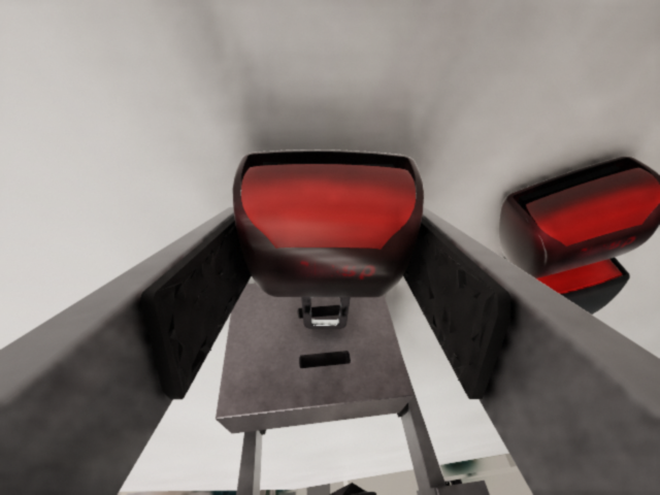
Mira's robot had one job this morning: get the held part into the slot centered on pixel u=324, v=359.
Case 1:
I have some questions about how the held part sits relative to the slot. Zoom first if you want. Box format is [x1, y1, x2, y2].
[220, 250, 400, 430]
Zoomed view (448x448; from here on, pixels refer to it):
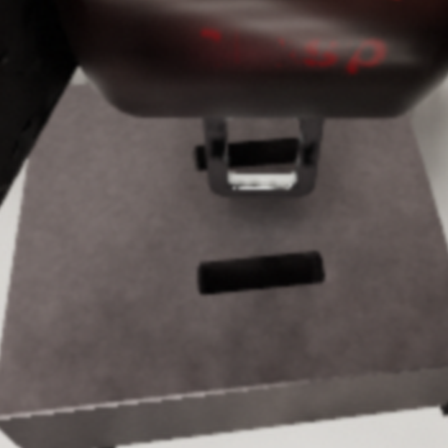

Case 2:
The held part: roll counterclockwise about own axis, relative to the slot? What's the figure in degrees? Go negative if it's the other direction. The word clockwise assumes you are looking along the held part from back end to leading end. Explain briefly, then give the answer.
Across its leading end, its midline runs from (215, 192) to (307, 192)
Matched to the slot, that would run from (215, 196) to (307, 187)
So it's rolled about 6° clockwise
So: -6

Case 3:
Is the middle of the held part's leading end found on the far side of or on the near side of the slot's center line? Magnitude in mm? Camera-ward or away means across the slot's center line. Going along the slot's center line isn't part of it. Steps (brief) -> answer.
Leading end at (261, 192), slot at (261, 272)
Gap along the axis ≈ 3.2 mm
Pushed straight in, it lands at (261, 199)
Its miss has a component of 72.4 px to the far side
Scale that way ≈ 4.99 px/mm
Offset = 72.4 / 4.99 = 14.5 mm
So: 14.5 mm to the far side
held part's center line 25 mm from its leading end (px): (263, 123)
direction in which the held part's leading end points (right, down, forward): [-0.03, 0.68, 0.73]
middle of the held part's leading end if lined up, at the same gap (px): (261, 265)
